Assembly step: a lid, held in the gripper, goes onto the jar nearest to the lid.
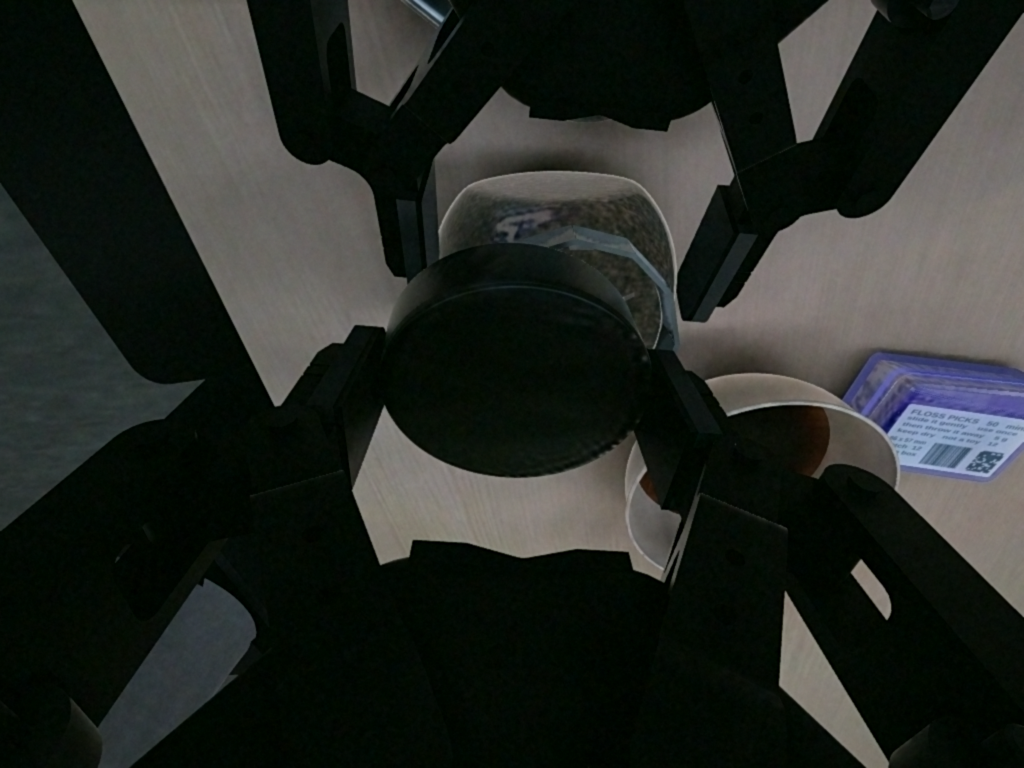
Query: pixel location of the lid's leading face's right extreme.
(635,348)
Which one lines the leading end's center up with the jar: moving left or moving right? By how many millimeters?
17.3 mm right
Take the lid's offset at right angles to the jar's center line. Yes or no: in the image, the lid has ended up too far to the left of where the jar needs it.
Yes
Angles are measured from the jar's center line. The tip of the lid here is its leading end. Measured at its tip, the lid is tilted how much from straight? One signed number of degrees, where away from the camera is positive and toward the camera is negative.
-10°
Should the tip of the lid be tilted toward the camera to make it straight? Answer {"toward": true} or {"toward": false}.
{"toward": false}
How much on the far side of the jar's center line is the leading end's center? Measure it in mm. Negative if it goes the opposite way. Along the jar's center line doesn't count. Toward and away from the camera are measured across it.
-2.5
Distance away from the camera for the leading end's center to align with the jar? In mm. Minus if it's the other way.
2.5
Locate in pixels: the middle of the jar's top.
(572,346)
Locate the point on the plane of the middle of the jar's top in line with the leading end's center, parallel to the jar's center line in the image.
(511,342)
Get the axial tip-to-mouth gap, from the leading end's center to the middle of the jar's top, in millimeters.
7.8
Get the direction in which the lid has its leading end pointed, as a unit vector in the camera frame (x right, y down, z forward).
[0.02, -0.68, 0.73]
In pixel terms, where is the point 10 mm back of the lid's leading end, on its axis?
(510,380)
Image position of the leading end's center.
(511,356)
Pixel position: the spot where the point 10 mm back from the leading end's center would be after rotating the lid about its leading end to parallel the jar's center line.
(510,375)
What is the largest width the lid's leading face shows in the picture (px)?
249
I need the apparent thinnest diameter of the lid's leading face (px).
193
